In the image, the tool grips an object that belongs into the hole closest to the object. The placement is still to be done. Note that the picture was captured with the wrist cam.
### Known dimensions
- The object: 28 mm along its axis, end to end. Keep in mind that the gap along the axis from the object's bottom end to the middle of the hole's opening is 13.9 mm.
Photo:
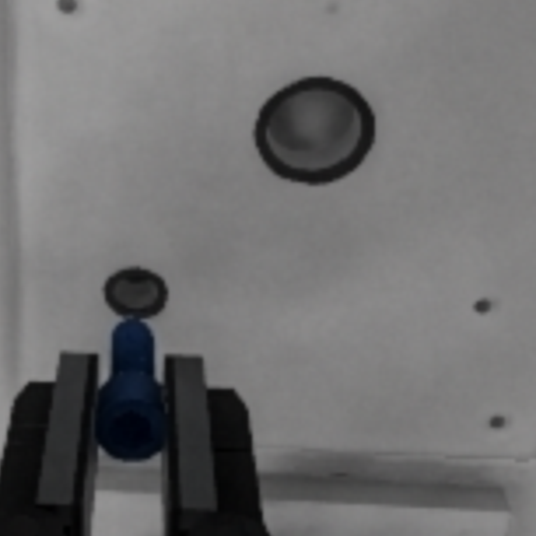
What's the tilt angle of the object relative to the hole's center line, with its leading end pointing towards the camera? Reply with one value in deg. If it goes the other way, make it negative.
-6
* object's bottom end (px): [132, 337]
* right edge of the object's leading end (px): [154, 338]
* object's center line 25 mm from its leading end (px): [130, 418]
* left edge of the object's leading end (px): [111, 336]
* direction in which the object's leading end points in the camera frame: [0.06, -0.35, 0.93]
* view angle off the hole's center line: 36°
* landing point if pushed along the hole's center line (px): [134, 294]
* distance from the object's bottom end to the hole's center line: 0.4 mm
